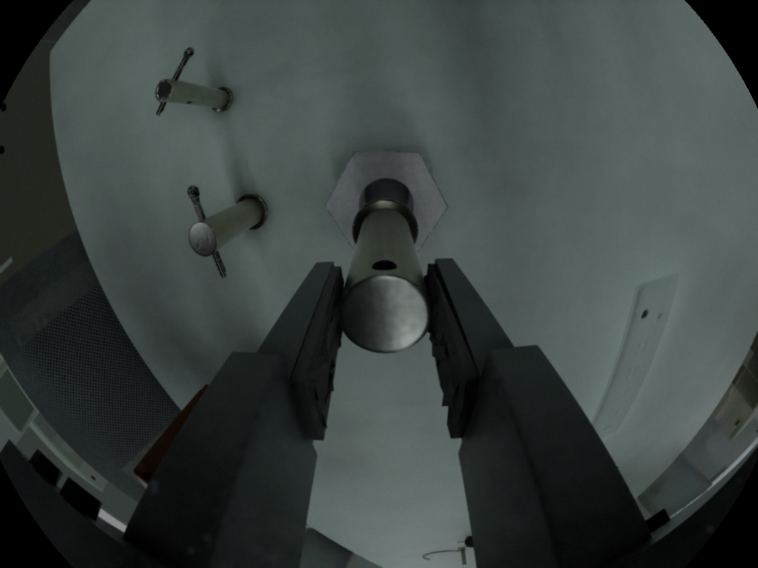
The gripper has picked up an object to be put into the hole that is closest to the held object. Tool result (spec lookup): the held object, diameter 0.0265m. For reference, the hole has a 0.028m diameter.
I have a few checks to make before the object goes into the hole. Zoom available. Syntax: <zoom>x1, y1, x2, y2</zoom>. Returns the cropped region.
<zoom>290, 110, 520, 340</zoom>
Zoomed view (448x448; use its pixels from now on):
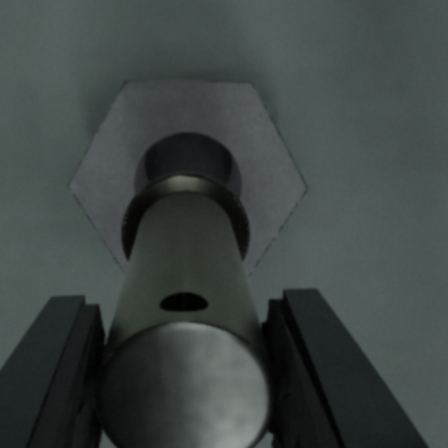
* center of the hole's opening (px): (187, 185)
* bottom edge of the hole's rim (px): (187, 236)
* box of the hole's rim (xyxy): [134, 132, 241, 236]
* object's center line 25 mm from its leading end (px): (185, 273)

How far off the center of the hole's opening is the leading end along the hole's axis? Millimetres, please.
Can't tell exactly when looking along the axis: roughly 26 to 42 mm. A side view would help.
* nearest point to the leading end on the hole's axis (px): (186, 212)
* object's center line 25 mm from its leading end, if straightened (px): (184, 272)
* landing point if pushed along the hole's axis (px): (186, 201)

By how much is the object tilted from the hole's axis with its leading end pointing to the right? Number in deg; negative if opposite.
-1

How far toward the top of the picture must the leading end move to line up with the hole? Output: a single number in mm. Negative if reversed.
+4.3

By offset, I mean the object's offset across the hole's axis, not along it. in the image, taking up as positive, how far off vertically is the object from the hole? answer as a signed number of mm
-4.3 mm
